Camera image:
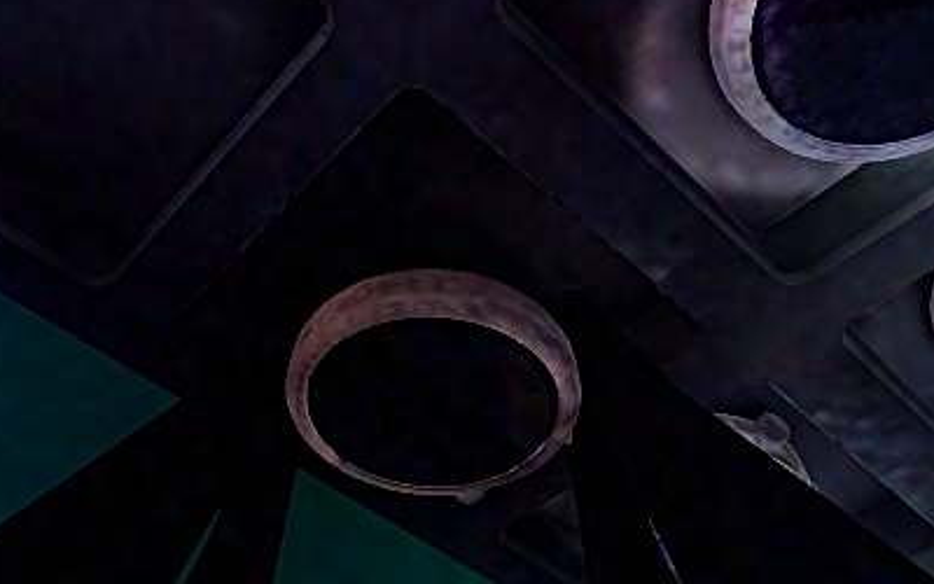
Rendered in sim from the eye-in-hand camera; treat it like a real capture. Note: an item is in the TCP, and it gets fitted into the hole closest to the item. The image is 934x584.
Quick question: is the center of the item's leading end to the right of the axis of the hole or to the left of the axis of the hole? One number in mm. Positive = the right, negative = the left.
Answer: -0.1

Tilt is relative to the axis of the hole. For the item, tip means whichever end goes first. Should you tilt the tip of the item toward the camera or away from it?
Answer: away

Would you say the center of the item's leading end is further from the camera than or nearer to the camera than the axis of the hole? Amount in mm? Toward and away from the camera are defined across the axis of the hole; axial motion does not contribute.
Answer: Further, 5.7 mm

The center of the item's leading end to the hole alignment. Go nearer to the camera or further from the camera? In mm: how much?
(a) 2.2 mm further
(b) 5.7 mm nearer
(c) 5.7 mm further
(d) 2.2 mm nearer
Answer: b

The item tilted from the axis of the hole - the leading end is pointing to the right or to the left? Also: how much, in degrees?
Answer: Left, 0.1°

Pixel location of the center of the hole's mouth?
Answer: [435, 334]

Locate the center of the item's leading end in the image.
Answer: [433, 367]

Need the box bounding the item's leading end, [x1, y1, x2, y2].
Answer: [298, 261, 570, 454]

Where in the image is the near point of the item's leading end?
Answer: [437, 261]

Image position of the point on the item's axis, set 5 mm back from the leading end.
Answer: [432, 394]

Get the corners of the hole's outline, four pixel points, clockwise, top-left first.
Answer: [411, 75], [717, 338], [451, 509], [161, 331]

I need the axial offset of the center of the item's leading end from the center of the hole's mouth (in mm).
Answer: 1.5 mm

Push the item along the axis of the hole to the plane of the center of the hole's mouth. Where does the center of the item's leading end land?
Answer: [433, 360]
